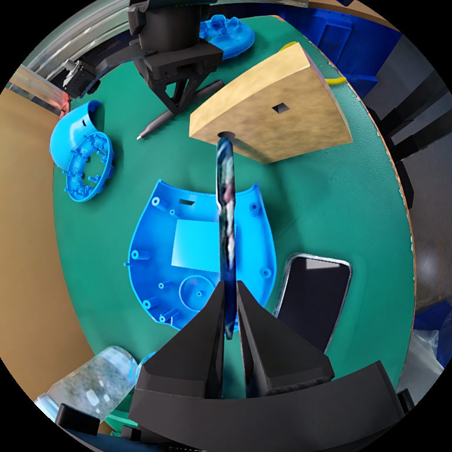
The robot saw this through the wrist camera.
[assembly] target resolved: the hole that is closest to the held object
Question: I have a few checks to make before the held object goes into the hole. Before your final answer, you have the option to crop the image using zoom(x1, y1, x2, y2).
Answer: zoom(180, 100, 280, 200)
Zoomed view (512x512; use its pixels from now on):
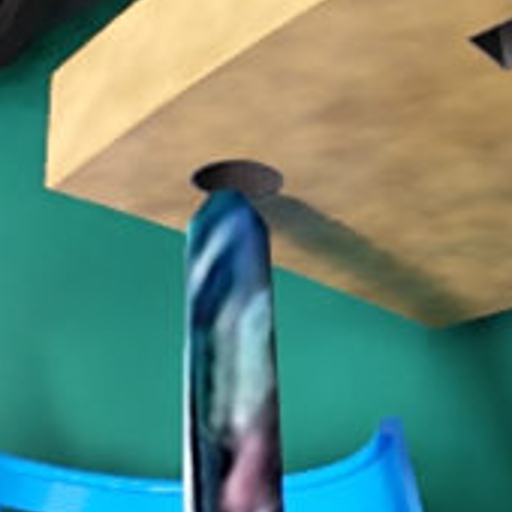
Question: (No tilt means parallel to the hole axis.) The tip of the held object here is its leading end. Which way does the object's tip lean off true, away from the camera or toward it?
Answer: Away
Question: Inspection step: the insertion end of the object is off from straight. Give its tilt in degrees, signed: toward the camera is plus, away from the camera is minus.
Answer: -6°
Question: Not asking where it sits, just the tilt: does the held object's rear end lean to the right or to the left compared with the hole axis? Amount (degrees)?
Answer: 0 degrees
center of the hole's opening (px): [237, 180]
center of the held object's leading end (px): [227, 197]
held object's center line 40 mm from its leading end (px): [233, 446]
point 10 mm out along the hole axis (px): [239, 237]
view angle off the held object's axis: 55 degrees
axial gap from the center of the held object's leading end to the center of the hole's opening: 3.2 mm
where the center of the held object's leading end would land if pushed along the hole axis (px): [227, 179]
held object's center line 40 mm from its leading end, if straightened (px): [234, 454]
